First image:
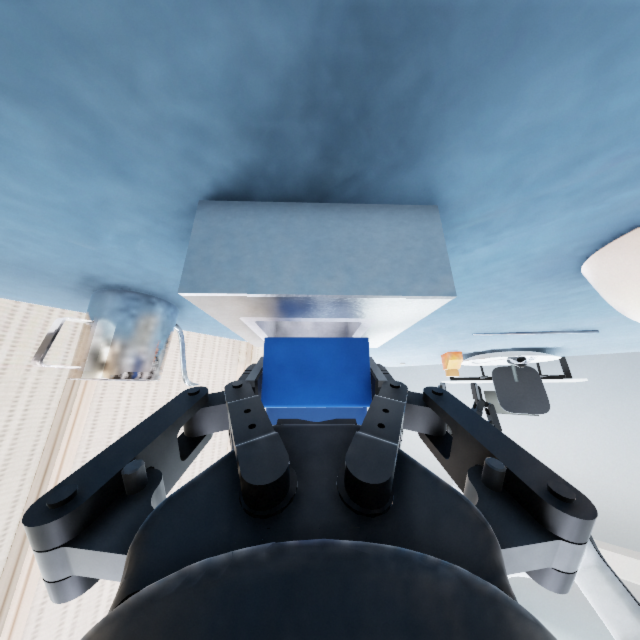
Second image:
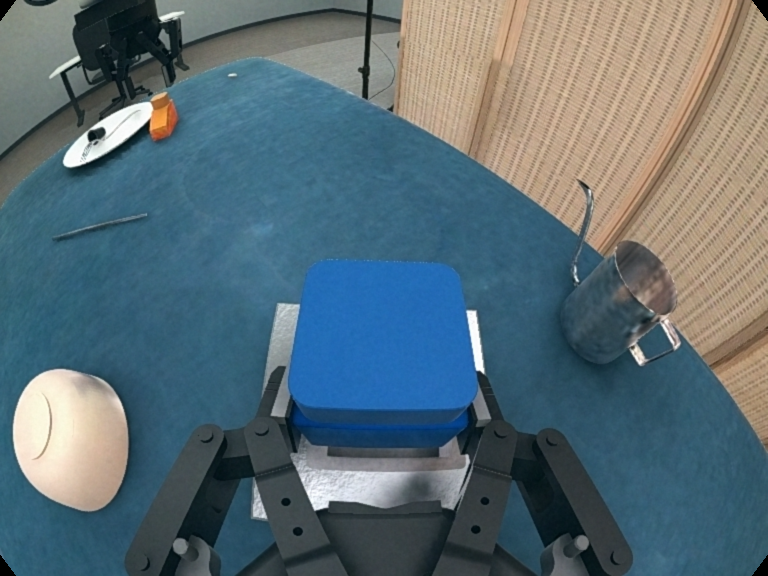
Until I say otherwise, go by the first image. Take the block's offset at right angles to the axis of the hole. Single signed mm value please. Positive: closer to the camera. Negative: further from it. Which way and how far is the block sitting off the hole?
-3.7
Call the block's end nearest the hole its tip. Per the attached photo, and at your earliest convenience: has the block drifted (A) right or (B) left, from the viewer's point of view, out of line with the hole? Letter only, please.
A
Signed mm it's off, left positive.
-5.1 mm
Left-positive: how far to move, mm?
5.1 mm
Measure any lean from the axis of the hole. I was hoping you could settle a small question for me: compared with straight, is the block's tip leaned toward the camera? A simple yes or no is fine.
Yes
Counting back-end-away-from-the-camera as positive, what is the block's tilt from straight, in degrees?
5 degrees
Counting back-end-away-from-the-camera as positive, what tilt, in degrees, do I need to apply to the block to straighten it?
-5 degrees
